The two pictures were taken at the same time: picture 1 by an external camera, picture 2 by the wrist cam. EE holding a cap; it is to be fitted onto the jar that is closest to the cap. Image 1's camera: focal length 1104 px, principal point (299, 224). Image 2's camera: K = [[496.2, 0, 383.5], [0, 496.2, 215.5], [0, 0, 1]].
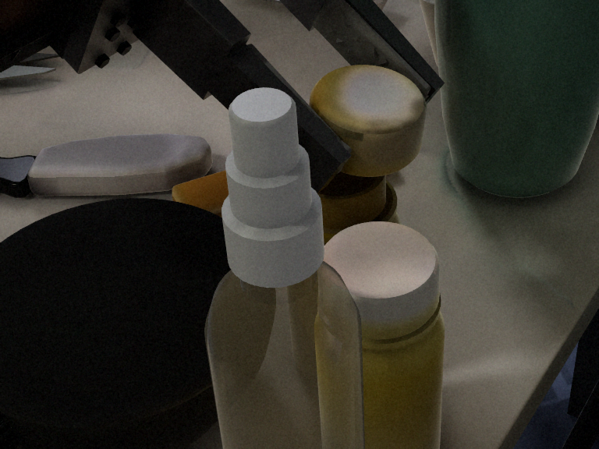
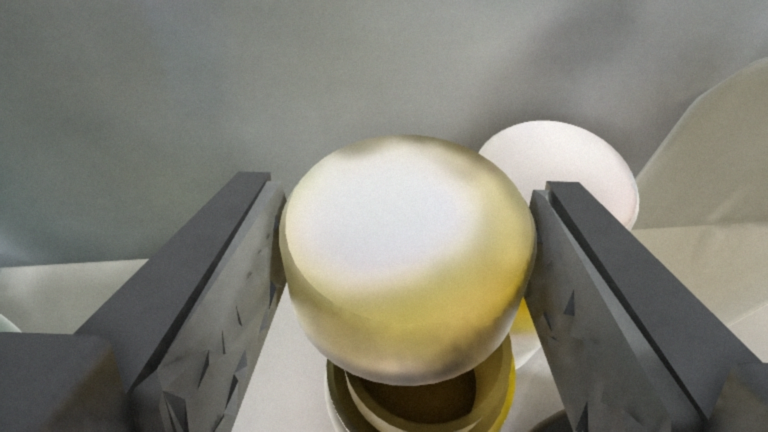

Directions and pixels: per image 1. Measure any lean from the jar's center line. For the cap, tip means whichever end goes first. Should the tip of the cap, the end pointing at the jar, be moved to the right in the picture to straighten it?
Yes

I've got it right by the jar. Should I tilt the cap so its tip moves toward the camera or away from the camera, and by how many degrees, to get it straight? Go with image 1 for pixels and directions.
Tip toward the camera, 5°

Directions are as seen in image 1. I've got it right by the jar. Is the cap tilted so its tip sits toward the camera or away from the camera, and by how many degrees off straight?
Tip away from the camera, 5°

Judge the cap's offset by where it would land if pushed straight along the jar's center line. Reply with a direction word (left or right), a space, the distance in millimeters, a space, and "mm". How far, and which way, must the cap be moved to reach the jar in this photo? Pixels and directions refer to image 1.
left 7 mm
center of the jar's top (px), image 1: (339, 169)
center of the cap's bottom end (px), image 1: (363, 139)
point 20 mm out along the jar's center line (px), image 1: (336, 111)
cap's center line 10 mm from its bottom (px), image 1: (367, 111)
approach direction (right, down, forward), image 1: [0.06, 0.76, 0.65]
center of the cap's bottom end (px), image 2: (403, 279)
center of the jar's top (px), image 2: (426, 342)
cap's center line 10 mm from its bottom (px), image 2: (406, 236)
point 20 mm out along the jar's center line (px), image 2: (441, 291)
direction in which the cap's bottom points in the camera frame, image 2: [-0.01, 0.64, 0.76]
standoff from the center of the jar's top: 10 mm
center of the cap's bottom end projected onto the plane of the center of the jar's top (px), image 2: (400, 307)
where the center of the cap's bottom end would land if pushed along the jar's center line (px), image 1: (364, 169)
